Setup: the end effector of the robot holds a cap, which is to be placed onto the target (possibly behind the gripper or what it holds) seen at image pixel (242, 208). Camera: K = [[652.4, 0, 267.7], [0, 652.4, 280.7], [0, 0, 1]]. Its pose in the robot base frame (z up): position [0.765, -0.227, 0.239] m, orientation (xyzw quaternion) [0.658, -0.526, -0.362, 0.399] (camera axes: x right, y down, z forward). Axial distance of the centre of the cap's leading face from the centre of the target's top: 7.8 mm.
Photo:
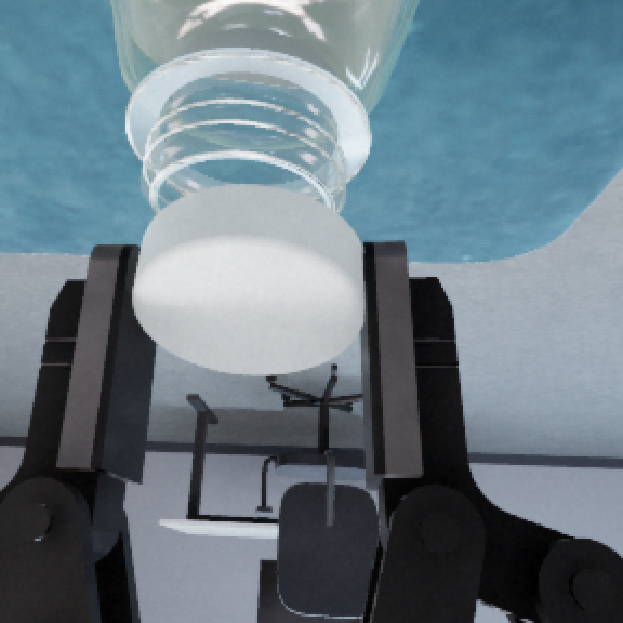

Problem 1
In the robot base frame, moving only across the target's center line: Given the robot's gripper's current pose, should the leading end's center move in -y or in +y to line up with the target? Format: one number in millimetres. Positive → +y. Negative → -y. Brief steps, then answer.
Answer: Move right ≈ -2.6 mm, along [0.12, -0.99, 0.00]
Move away from the camera ≈ -5.8 mm, along [-0.99, -0.12, 0.00]
y: -2.6 × -0.99 + -5.8 × -0.12 = 3.3 mm
=> 3.3
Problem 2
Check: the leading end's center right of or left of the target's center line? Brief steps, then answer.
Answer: Leading end at [252, 264], target at [242, 208]
Gap along the axis ≈ 7.8 mm
Pushed straight on, it lands at [255, 226]
Its miss has a component of 14.8 px right
Scale that way ≈ 5.66 px/mm
Offset = 14.8 / 5.66 = 2.6 mm
=> right
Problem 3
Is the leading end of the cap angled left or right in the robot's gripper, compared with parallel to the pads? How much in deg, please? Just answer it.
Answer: 0°
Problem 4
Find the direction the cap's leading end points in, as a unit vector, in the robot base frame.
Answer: [-0.23, -0.04, -0.97]
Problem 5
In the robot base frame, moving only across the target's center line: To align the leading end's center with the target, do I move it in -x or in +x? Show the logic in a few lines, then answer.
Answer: Move right ≈ -2.6 mm, along [0.12, -0.99, 0.00]
Move away from the camera ≈ -5.8 mm, along [-0.99, -0.12, 0.00]
x: -2.6 × 0.12 + -5.8 × -0.99 = 5.4 mm
=> +x
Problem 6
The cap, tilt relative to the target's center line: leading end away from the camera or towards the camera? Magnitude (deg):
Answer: away, 13°
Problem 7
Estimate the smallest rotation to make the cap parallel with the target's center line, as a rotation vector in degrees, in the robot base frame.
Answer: [2, -13, 0]
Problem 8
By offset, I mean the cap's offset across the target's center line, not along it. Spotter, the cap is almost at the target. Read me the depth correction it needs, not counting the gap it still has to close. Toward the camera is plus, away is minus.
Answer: +5.8 mm
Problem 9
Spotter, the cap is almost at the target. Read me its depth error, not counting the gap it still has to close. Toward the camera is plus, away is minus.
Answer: -5.8 mm
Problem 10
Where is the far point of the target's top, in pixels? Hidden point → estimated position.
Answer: [239, 251]
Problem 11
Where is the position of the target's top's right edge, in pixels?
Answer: [335, 216]
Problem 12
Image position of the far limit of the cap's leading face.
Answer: [246, 326]
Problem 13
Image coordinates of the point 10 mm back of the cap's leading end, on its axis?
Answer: [248, 311]
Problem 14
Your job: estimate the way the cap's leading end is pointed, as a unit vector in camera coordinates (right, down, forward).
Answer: [0.05, -0.79, 0.62]
